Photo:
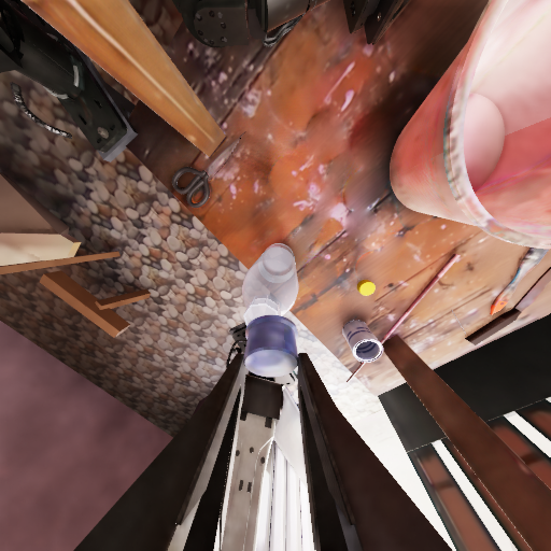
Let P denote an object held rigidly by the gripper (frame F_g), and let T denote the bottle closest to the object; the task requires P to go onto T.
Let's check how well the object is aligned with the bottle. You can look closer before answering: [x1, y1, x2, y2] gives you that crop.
[220, 240, 330, 350]
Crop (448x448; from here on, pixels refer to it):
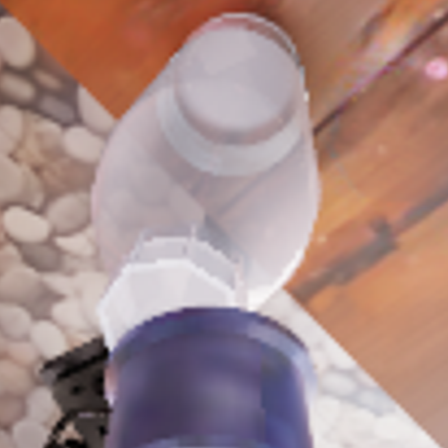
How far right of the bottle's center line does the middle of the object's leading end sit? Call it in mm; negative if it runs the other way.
8.7
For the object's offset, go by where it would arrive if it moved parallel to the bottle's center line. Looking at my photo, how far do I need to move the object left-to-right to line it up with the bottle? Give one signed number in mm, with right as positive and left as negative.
-8.7 mm
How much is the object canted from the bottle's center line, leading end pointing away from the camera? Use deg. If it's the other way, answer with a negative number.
-14.8
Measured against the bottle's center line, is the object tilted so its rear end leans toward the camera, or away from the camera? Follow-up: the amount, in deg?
away, 14.8°
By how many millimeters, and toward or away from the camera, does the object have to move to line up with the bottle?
3.1 mm away from the camera.
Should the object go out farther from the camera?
Yes
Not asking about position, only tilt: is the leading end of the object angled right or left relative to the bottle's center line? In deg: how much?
left, 7.3°
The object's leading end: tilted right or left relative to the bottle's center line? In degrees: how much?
left, 7.3°
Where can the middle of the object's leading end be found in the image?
(211, 378)
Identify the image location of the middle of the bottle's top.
(170, 324)
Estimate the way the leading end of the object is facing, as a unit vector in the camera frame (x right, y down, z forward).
[0.00, -0.56, 0.83]
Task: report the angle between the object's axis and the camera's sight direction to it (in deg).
53.6°
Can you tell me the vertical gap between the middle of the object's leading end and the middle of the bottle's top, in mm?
16.3 mm
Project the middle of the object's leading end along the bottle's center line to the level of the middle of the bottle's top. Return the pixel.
(220, 320)
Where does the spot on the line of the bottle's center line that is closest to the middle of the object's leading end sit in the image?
(154, 382)
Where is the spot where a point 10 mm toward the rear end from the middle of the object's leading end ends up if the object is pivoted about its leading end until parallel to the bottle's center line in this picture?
(204, 423)
